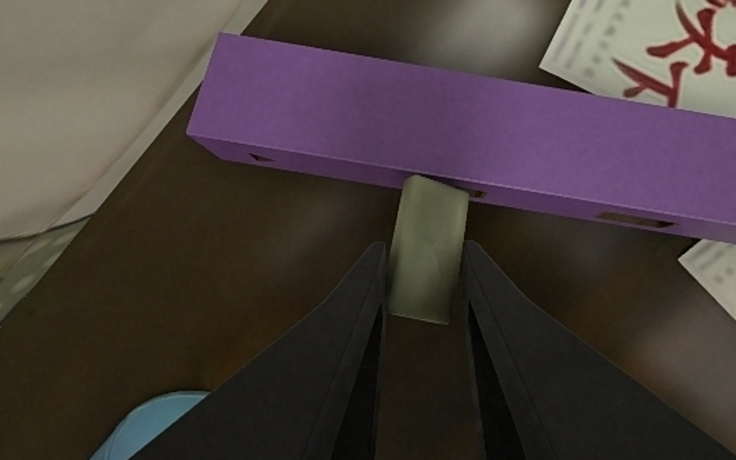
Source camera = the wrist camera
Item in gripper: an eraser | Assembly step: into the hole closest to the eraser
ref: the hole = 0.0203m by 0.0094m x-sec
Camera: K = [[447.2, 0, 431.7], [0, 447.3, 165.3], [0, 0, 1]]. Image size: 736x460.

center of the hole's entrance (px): (448, 189)
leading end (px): (437, 185)
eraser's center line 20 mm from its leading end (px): (426, 255)
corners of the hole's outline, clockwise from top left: (415, 180), (484, 191), (479, 198), (414, 187)
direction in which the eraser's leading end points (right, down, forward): [0.16, -0.91, 0.37]
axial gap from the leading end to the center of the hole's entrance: 1.4 mm
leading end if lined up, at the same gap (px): (447, 194)
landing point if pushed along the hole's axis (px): (438, 180)
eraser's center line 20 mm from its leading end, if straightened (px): (426, 256)

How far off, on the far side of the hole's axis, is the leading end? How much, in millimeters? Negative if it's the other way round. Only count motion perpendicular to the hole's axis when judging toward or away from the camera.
-9.1

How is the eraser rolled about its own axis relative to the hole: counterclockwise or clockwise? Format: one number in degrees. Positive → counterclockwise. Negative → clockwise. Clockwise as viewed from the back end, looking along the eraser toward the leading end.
-24

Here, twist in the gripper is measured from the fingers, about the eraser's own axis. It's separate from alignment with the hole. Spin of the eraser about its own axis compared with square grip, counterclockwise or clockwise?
clockwise

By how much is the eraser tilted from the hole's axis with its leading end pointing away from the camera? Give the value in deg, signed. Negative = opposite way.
+6

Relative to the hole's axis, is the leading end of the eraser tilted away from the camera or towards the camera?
away

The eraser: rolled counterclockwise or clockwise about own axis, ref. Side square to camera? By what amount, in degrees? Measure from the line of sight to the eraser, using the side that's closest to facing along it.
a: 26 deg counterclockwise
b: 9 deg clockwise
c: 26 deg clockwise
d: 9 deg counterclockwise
c
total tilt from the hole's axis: 6 deg
